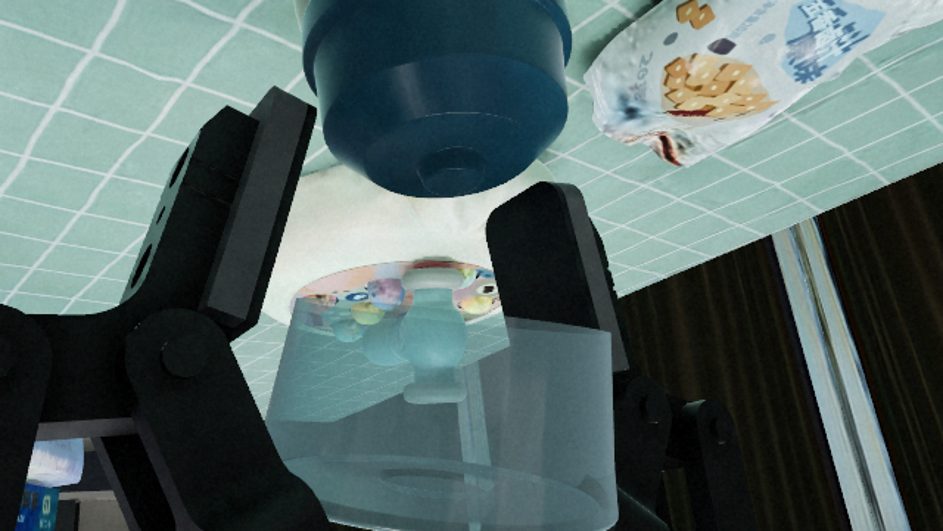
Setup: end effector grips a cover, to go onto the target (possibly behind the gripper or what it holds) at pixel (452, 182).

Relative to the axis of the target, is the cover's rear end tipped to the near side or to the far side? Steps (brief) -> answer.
If it were straight, the cover would be seen about 73° from end-on
It's seen about 88° from end-on
Its rear end leans 88 - 73 = 15° to the far side, so its leading end points to the near side
=> Far side
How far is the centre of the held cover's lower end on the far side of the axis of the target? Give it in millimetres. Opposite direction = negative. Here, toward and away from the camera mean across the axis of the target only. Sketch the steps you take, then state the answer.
Leading end at x=453, y=317, target at x=452, y=182
Gap along the axis ≈ 24.7 mm
Pushed straight on, it lands at x=438, y=174
Its miss has a component of 9.8 px to the near side
Scale that way ≈ 2.8 px/mm
Offset = 9.8 / 2.8 = 3.5 mm
=> -3.5
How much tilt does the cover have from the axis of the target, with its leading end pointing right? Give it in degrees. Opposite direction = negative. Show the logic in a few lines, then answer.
Leading end at x=453, y=317
20 mm back along its center line: x=438, y=449
If it were straight, that would be at x=468, y=449
The difference has a component of 30.0 px left
At about 6.79 px/mm, that's 30.0 / 6.79 = 4.4 mm
Its rear end leans asin(4.4 / 20) = 13° that way, so its leading end points right
=> 13
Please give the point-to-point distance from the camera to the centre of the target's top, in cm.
12.9 cm
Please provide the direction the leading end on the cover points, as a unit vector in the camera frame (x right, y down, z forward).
[0.11, -0.99, 0.11]
